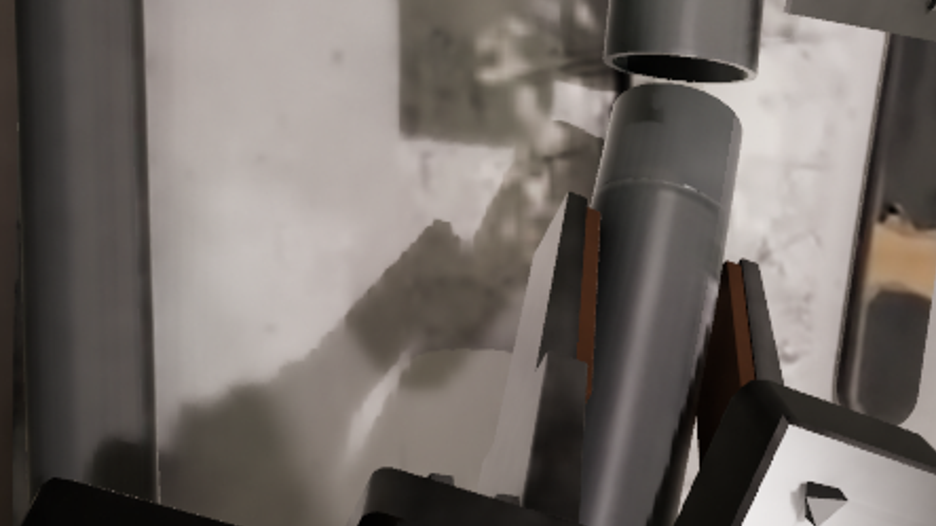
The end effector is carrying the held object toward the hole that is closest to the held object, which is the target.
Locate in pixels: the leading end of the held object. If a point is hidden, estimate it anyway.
[677, 123]
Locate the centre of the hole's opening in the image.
[680, 67]
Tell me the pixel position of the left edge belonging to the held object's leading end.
[612, 111]
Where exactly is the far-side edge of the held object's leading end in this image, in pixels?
[670, 158]
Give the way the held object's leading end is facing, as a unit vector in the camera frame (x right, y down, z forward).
[0.19, -0.84, 0.50]
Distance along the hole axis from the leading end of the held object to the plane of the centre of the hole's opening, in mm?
13 mm
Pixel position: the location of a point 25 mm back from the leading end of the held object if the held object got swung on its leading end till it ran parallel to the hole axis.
[664, 246]
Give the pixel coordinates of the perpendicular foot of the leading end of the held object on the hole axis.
[673, 129]
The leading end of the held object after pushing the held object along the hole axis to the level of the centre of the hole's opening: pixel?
[684, 58]
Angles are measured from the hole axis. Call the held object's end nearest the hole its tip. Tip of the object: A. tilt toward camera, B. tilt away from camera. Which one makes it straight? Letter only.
A
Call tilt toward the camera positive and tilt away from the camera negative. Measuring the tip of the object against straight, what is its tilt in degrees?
-27°
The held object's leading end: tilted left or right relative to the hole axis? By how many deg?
6 degrees right
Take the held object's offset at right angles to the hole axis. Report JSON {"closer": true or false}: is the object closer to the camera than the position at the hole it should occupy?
{"closer": true}
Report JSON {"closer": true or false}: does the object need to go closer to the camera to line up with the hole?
{"closer": false}
